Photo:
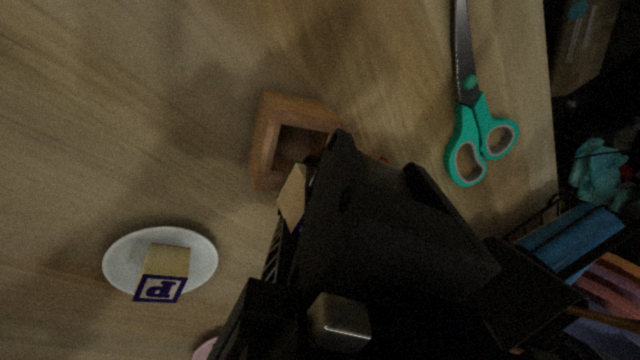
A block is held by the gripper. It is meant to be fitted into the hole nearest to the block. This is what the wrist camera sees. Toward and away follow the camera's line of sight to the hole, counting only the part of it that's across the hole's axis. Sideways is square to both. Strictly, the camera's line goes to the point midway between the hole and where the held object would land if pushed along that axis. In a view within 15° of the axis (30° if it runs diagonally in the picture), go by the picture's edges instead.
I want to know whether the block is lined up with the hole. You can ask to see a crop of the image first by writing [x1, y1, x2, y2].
[210, 70, 380, 240]
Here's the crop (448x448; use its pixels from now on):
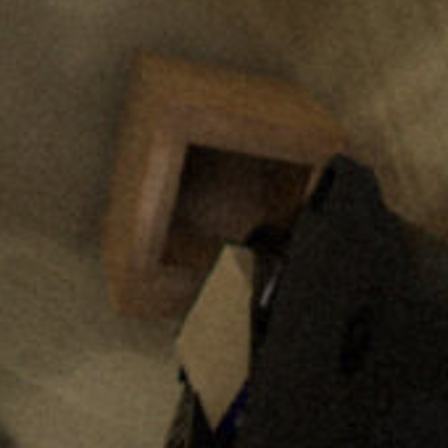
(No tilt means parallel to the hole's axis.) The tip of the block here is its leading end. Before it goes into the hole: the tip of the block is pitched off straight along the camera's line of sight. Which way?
Toward the lens
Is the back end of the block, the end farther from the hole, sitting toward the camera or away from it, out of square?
Away from it
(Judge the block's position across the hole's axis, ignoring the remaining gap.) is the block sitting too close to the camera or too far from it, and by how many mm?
too far from the camera, 17.0 mm
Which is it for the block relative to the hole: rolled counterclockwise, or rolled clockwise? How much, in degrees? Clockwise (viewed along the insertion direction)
10 degrees clockwise
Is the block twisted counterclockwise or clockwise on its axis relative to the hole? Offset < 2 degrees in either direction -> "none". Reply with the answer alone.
clockwise
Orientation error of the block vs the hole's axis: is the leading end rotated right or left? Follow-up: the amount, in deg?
1 degree left
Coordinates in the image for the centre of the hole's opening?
[236, 215]
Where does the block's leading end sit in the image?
[250, 301]
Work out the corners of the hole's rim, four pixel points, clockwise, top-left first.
[188, 142], [314, 165], [277, 277], [158, 265]
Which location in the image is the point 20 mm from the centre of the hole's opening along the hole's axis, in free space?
[261, 258]
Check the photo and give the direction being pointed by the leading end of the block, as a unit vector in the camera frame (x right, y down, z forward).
[-0.38, -0.63, 0.68]
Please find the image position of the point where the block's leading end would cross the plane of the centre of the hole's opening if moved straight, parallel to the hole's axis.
[240, 280]
